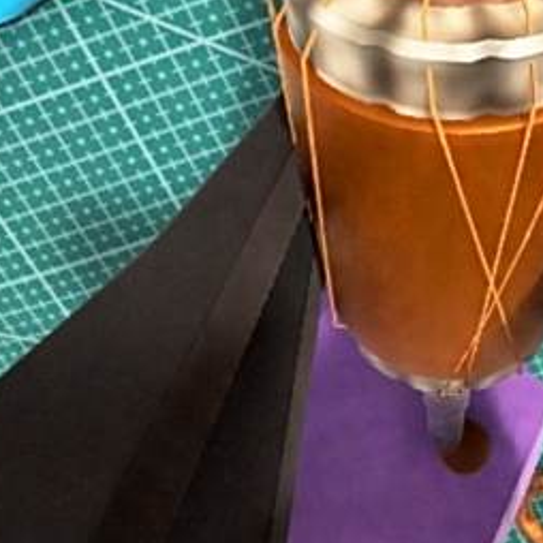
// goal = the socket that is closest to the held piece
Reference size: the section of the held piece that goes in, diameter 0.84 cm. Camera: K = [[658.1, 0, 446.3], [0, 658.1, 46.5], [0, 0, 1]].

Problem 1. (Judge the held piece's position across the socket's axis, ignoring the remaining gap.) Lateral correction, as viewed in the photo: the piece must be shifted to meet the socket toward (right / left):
Right

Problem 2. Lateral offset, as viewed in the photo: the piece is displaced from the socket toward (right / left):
Left

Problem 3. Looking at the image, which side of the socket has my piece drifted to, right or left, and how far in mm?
Left, 3.7 mm

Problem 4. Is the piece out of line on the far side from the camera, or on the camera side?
On the far side from the camera, 1.7 mm.
